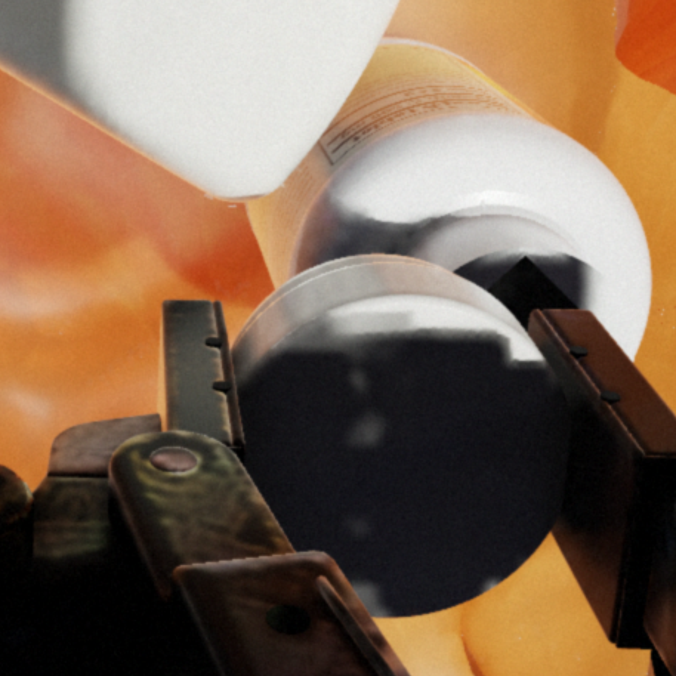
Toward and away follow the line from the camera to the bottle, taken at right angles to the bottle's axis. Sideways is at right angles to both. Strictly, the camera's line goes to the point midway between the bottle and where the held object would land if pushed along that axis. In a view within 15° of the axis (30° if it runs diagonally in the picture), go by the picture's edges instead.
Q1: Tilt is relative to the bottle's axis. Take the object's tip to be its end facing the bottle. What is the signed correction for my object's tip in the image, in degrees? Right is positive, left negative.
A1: -2°
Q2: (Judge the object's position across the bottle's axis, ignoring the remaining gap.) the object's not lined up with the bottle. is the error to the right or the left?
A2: to the left
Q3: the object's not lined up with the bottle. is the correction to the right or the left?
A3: to the right
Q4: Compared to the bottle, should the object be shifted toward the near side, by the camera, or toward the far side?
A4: Toward the far side, 16.0 mm.
